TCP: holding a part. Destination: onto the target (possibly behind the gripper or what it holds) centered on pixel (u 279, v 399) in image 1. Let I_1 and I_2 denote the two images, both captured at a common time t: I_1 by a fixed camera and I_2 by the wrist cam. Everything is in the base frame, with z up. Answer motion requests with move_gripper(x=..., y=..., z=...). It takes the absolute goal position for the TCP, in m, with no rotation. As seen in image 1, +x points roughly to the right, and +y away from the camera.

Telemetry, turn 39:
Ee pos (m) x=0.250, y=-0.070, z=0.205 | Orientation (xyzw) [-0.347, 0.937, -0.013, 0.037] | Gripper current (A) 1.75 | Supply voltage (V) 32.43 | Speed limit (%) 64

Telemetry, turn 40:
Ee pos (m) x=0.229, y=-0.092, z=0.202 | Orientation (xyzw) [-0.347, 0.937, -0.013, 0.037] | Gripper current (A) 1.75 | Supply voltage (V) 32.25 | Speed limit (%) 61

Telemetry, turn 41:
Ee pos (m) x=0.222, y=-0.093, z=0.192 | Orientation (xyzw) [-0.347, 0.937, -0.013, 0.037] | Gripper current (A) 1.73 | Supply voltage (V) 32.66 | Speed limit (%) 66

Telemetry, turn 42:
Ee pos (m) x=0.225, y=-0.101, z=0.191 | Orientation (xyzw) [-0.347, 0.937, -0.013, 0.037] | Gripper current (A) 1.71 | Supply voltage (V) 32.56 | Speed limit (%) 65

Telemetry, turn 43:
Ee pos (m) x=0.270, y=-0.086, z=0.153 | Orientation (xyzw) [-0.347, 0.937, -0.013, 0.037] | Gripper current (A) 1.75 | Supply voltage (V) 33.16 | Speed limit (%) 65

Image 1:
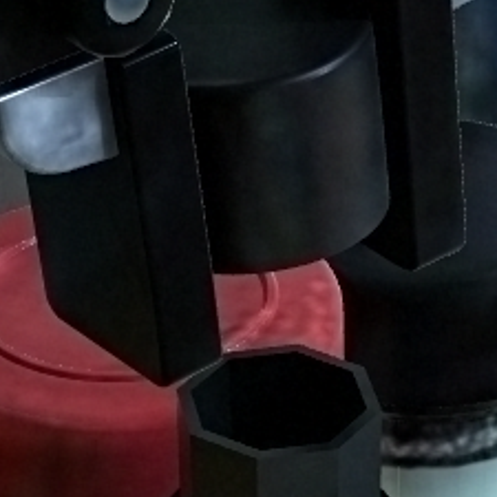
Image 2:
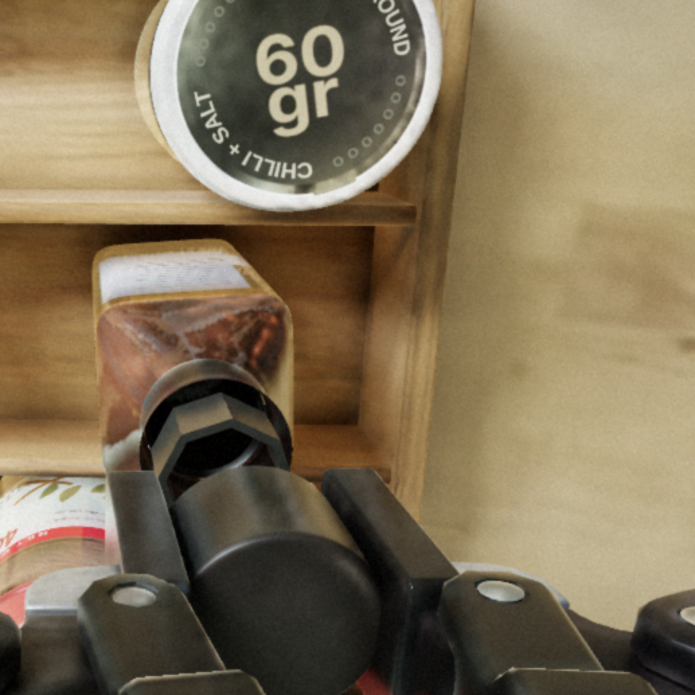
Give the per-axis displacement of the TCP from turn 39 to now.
x=0.020, y=-0.016, z=-0.052
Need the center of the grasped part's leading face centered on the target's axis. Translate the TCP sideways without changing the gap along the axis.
move_gripper(x=0.272, y=-0.087, z=0.153)
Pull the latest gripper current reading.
1.75 A
